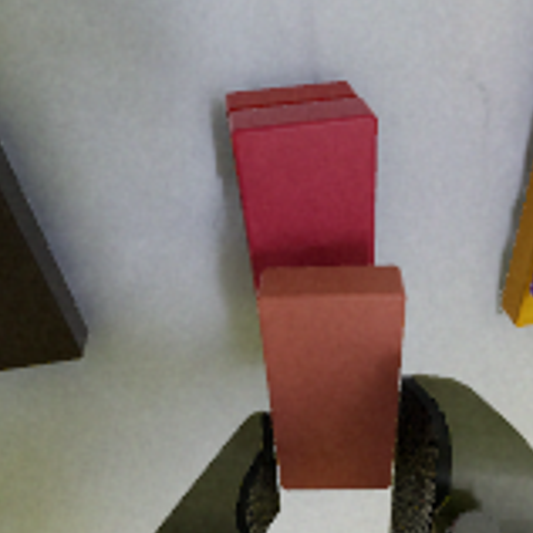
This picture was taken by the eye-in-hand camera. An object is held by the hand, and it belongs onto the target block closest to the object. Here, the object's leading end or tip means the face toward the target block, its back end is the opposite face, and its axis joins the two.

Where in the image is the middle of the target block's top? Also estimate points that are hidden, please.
(314, 257)

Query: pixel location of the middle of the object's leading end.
(333, 374)

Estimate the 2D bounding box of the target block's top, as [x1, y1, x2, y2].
[228, 112, 380, 361]

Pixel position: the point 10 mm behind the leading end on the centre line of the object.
(333, 401)

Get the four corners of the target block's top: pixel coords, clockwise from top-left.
(228, 130), (380, 112), (374, 345), (267, 361)

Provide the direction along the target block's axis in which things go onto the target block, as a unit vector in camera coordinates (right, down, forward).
[-0.17, -0.69, 0.71]

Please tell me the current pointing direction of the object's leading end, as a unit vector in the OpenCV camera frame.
[0.01, -0.64, 0.77]

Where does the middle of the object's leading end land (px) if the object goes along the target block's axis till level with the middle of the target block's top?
(322, 336)

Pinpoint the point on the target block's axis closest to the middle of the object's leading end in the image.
(326, 293)

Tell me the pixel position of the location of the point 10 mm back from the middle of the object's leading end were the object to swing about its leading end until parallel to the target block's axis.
(341, 403)

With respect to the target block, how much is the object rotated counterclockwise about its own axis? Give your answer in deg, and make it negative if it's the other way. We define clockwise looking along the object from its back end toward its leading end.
-1

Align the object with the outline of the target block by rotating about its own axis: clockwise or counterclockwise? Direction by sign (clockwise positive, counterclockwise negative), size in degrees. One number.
-1

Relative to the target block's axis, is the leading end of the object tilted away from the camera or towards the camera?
away

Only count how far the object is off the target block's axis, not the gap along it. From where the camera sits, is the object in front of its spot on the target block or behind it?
behind

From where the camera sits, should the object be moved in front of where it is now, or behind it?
in front

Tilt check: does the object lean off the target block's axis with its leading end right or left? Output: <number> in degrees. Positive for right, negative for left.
9

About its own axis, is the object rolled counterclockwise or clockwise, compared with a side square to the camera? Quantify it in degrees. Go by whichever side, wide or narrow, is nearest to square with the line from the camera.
0 deg
